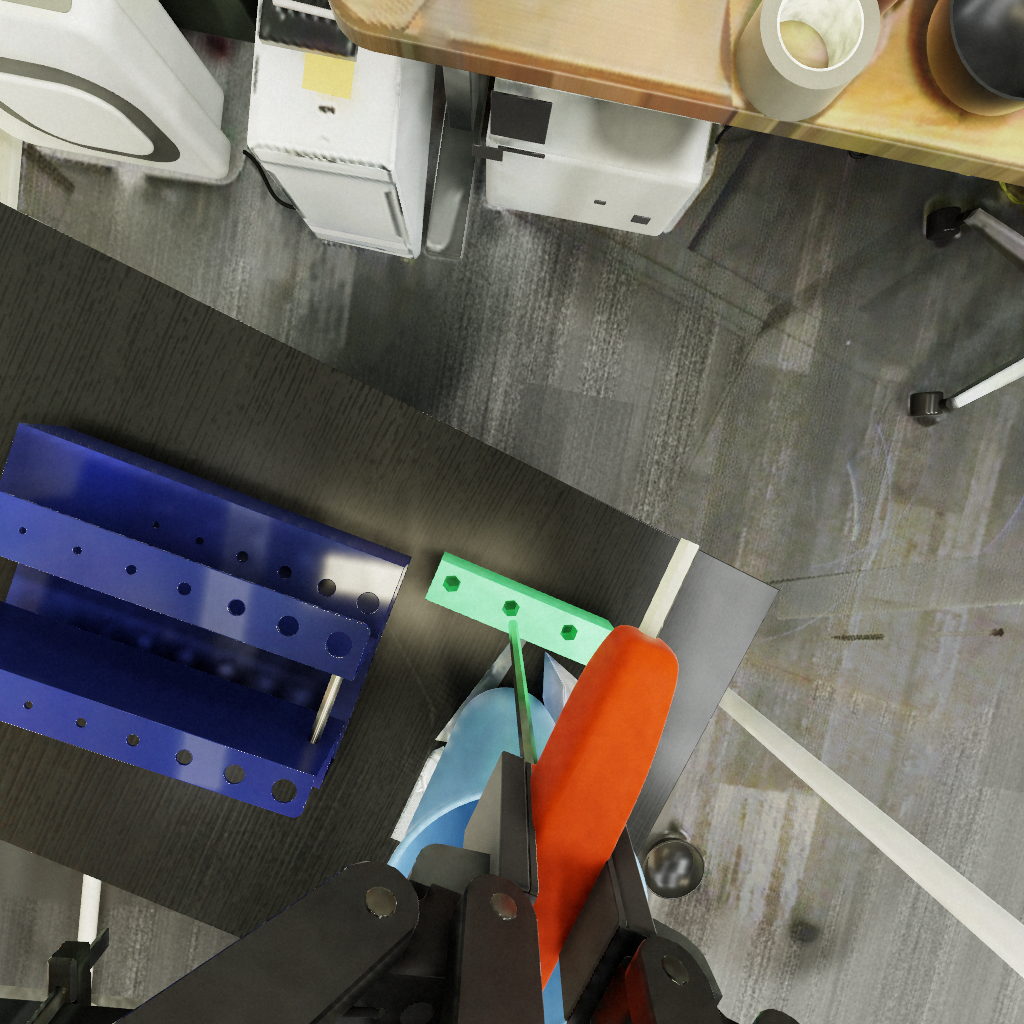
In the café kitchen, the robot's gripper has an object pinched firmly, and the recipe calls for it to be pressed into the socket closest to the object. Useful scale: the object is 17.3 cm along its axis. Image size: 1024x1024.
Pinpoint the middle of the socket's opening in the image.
(510, 608)

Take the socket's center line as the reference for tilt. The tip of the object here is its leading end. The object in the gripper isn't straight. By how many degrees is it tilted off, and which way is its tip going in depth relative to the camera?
2°, tip away from the camera

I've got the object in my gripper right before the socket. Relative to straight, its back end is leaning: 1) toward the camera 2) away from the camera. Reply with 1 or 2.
1

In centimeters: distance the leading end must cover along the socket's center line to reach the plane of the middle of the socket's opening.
1.51 cm

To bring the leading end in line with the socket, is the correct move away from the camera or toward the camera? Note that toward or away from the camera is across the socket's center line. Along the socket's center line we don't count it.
toward

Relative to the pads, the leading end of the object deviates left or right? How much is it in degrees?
left, 1 degree

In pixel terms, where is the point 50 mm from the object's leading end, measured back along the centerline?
(519, 656)

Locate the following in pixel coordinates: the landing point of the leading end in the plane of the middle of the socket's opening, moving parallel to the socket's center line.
(511, 614)

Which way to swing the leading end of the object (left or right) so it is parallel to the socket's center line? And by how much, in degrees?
right, 1 degree

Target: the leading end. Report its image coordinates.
(512, 623)

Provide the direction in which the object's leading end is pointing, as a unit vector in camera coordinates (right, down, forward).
[-0.05, -0.06, 1.00]

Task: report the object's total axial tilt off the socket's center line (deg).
2 degrees
